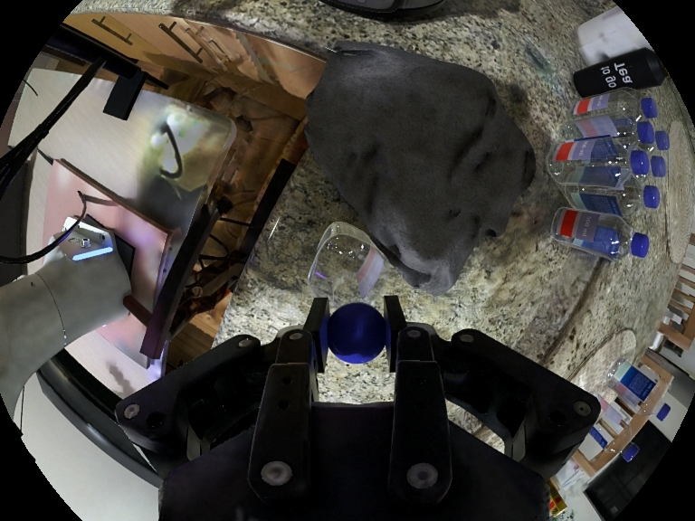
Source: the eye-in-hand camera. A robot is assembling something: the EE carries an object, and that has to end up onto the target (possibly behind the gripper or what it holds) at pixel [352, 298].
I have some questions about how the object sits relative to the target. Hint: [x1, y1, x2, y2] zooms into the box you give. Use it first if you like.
[310, 230, 460, 380]
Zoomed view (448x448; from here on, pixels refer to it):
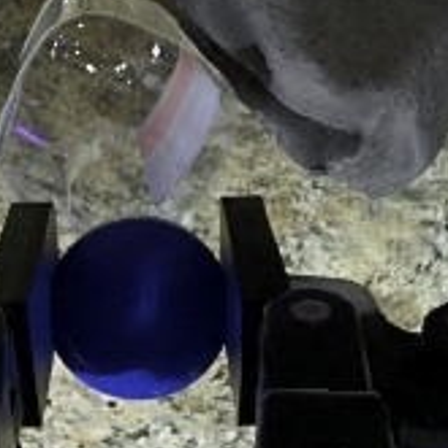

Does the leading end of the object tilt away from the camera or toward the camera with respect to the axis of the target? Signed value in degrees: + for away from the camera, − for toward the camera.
22.8

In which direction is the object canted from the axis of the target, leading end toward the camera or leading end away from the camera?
away

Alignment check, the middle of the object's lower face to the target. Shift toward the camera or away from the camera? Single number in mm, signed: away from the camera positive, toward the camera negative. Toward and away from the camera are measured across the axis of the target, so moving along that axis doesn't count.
-6.2

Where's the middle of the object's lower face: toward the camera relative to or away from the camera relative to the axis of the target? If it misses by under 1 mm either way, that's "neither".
away
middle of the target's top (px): [126, 205]
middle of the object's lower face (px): [138, 298]
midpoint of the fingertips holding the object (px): [138, 247]
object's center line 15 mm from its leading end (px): [138, 309]
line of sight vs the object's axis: 7.2°
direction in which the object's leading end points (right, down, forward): [0.03, 0.14, 0.99]
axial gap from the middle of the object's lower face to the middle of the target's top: 29.9 mm
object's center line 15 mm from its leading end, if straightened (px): [145, 342]
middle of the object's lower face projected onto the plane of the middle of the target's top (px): [128, 231]
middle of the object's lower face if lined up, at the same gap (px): [136, 268]
